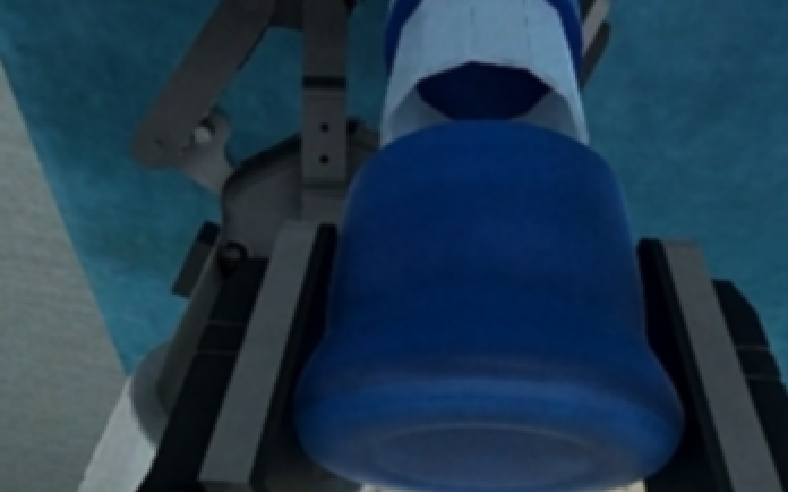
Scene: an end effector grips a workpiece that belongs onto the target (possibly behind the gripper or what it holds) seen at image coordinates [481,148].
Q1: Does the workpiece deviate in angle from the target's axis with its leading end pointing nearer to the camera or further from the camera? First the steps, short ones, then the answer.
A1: If it were straight, the workpiece would be seen about 43° from end-on
It's seen about 53° from end-on
Its rear end leans 53 - 43 = 10° further from the camera, so its leading end points nearer to the camera
Answer: nearer

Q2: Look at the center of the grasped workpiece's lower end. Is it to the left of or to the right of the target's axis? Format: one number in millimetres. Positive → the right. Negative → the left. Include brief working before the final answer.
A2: Leading end at (484, 219), target at (481, 148)
Gap along the axis ≈ 19.5 mm
Pushed straight on, it lands at (484, 149)
Its miss has a component of 2.8 px to the right
Scale that way ≈ 5.29 px/mm
Offset = 2.8 / 5.29 = 0.5 mm
Answer: +0.5

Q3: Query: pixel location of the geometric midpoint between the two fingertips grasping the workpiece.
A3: (484, 291)

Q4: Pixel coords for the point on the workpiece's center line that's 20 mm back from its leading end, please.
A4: (483, 331)

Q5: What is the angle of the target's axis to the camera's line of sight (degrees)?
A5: 37 degrees

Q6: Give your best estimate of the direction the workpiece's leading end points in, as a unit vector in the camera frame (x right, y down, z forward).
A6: [0.04, -0.79, 0.61]

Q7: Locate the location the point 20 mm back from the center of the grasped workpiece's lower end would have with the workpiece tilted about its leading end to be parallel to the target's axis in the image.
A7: (483, 318)

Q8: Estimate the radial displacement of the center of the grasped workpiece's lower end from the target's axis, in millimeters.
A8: 0.5 mm

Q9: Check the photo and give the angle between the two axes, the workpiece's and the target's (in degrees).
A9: 10 degrees
